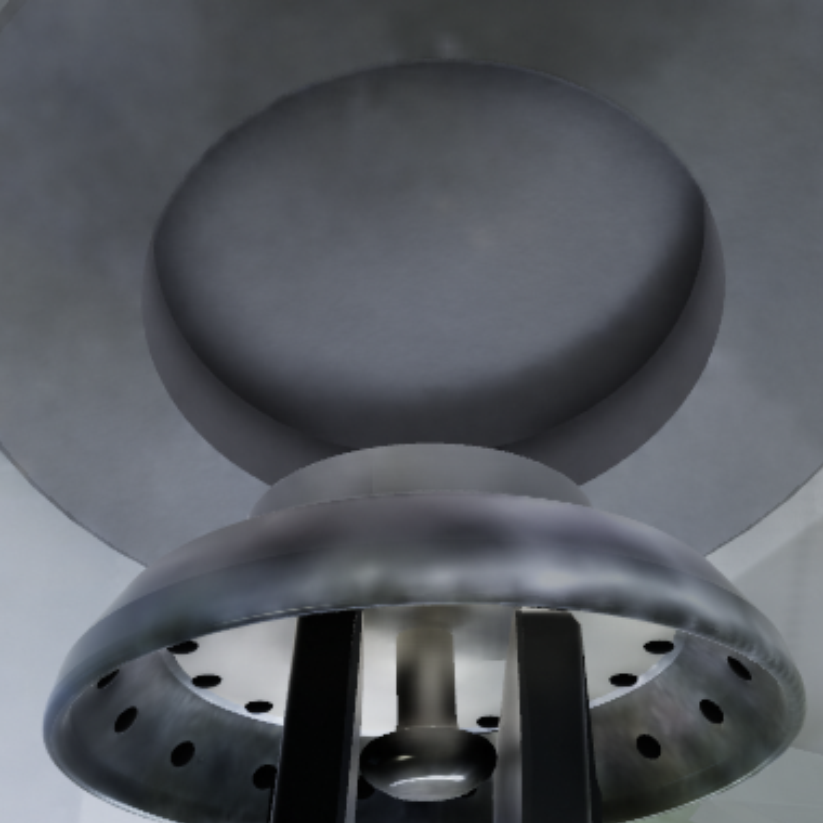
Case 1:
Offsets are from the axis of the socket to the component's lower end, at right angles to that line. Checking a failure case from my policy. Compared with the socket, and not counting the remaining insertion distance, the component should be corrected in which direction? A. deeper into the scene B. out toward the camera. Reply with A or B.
B
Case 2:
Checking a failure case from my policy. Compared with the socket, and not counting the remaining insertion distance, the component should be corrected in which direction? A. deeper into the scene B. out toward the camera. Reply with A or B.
B
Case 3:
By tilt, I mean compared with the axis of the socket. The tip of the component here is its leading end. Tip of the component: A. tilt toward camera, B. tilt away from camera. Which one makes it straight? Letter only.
B
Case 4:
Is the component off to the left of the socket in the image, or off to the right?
It's off to the left.
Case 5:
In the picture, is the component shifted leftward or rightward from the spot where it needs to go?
It's shifted leftward.
